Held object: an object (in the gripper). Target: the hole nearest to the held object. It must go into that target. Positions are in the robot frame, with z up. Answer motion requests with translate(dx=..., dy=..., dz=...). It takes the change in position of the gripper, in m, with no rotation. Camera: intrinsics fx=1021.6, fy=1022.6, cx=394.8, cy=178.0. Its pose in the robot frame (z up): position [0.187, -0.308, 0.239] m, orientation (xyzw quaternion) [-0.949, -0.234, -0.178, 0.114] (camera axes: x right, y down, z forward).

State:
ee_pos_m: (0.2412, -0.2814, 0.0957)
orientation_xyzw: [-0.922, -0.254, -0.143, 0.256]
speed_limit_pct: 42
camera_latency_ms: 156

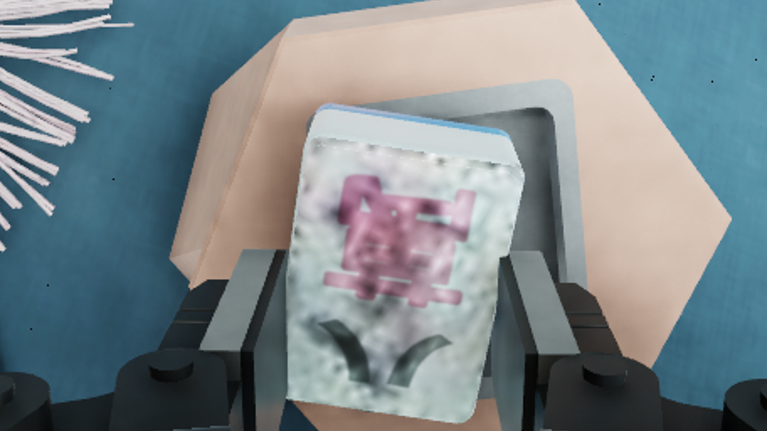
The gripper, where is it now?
(0.2412, -0.2814, 0.0957)
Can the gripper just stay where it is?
translate(dx=0.0000, dy=0.0000, dz=0.0000)
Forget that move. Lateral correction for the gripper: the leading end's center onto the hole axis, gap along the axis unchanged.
translate(dx=0.0116, dy=0.0008, dz=0.0024)
